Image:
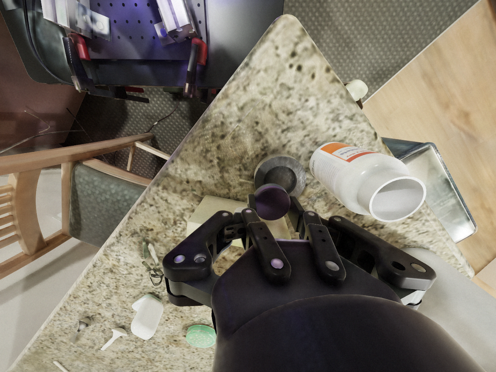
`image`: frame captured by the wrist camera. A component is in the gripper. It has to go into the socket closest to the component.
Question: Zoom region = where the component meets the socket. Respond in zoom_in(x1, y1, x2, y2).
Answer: zoom_in(190, 150, 290, 250)
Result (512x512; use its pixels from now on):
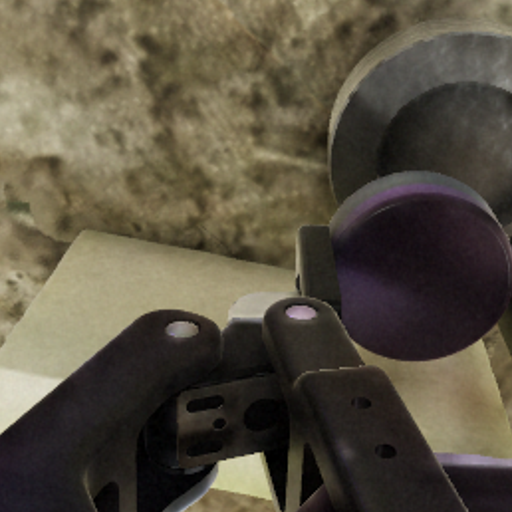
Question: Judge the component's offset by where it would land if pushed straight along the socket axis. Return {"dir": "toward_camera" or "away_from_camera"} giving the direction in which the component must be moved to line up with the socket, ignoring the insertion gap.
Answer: {"dir": "toward_camera"}
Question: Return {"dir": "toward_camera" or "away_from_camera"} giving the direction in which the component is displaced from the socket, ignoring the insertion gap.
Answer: {"dir": "away_from_camera"}
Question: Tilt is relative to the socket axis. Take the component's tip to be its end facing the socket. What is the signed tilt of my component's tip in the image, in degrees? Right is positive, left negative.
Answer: -4°
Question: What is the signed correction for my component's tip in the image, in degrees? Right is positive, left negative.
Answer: 4°
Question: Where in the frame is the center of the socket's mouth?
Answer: (461, 164)
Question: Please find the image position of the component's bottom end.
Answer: (410, 253)
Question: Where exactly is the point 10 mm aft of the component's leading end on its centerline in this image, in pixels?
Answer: (418, 275)
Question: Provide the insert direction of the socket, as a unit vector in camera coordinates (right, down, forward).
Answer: [0.04, -0.39, 0.92]
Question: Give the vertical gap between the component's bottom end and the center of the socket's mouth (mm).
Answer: 25.0
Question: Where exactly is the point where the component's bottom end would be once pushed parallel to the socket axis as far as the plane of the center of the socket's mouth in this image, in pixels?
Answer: (401, 206)
